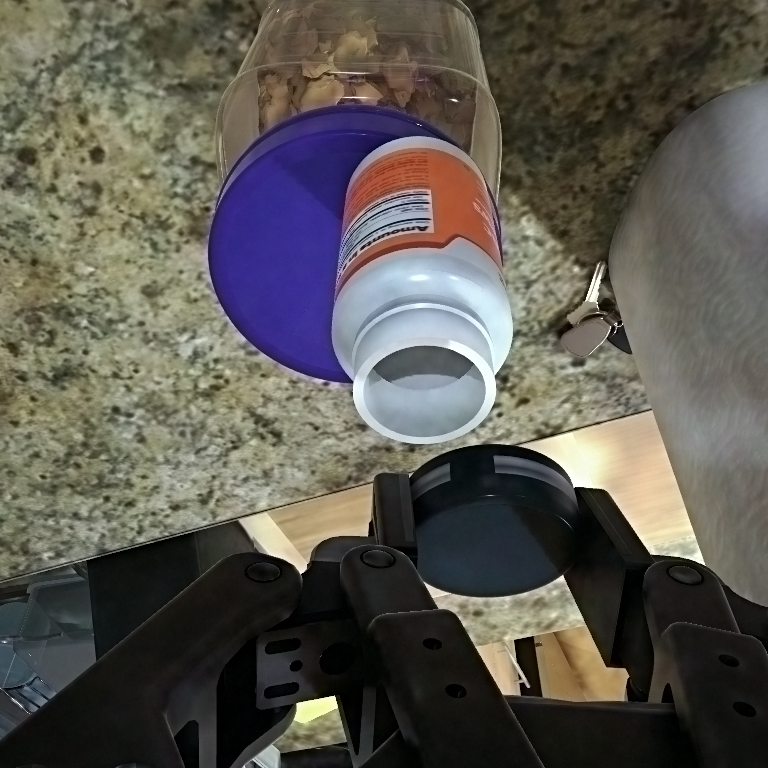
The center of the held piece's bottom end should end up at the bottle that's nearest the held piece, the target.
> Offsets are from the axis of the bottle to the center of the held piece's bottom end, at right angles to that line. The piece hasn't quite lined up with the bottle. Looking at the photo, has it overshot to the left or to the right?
It has overshot to the right.
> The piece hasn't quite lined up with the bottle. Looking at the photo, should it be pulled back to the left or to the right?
It should be pulled back to the left.
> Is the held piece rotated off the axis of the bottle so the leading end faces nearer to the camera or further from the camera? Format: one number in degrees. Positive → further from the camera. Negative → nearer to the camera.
-2.9
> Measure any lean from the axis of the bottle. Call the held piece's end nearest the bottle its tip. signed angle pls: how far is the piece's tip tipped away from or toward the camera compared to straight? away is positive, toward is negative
-2.9°
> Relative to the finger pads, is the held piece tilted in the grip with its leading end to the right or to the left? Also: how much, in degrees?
Left, 0.2°
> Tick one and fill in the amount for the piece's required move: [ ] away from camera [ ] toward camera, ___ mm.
Toward camera, 5.6 mm
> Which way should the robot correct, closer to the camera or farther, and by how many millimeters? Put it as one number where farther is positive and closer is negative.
-5.6 mm
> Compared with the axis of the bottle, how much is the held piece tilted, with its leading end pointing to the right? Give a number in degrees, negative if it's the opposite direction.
0.4
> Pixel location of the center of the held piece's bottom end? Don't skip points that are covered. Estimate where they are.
(486, 500)
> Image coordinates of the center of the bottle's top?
(424, 393)
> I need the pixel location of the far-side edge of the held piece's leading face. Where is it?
(488, 549)
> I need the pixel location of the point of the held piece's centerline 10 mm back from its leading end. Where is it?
(490, 537)
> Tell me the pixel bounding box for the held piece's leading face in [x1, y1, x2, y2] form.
[400, 442, 573, 549]
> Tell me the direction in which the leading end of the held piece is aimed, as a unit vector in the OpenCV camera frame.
[0.02, -0.69, 0.72]
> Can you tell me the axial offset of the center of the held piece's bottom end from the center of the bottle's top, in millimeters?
31.2 mm
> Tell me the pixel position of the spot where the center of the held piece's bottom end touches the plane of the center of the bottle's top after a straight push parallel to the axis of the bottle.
(475, 406)
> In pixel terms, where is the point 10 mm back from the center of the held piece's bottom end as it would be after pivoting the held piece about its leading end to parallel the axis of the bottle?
(490, 535)
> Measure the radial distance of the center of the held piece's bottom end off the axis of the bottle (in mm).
14.0 mm
